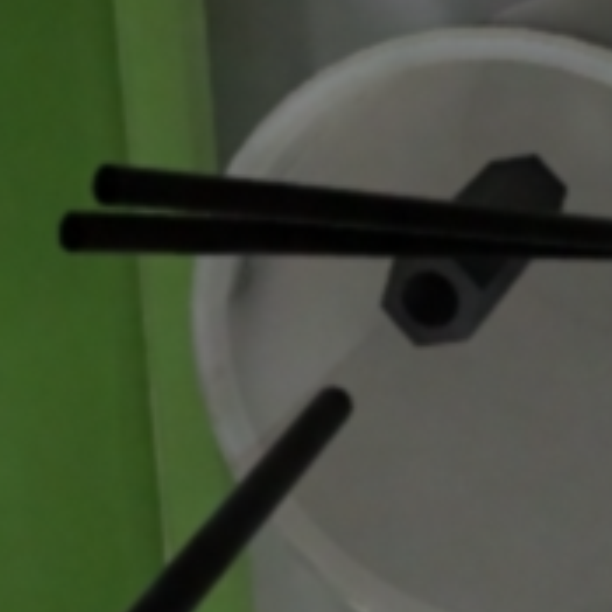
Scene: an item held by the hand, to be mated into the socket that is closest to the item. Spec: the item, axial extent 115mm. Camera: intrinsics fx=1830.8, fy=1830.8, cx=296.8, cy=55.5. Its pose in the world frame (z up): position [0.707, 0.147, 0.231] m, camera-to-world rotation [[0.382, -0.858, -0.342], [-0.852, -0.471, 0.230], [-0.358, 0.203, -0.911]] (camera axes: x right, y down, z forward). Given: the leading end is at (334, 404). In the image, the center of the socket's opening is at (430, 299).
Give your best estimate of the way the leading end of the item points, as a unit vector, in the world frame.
[-0.06, 0.03, -1.00]

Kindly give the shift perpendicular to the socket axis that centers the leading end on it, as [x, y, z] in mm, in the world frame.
[-0.1, -0.1, 0.0]

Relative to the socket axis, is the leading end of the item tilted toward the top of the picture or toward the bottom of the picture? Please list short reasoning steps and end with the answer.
Leading end at (334, 404)
30 mm back along its center line: (239, 517)
If it were straight, that would be at (223, 527)
The difference has a component of 12.5 px toward the top of the picture
At about 10.01 px/mm, that's 12.5 / 10.01 = 1.2 mm
Its rear end leans asin(1.2 / 30) = 2° that way, so its leading end points toward the bottom of the picture
Answer: down

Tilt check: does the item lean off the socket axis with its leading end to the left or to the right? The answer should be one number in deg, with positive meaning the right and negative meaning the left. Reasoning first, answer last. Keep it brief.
Leading end at (334, 404)
30 mm back along its center line: (239, 517)
If it were straight, that would be at (223, 527)
The difference has a component of 16.6 px to the right
At about 10.18 px/mm, that's 16.6 / 10.18 = 1.6 mm
Its rear end leans asin(1.6 / 30) = 3° that way, so its leading end points to the left
Answer: -3

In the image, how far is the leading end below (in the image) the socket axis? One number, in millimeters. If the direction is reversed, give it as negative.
-0.1
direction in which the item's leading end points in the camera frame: [0.31, -0.17, 0.94]
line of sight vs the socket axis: 26 deg

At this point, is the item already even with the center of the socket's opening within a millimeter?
no
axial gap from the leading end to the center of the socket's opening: 35.1 mm
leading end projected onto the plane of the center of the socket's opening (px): (429, 298)
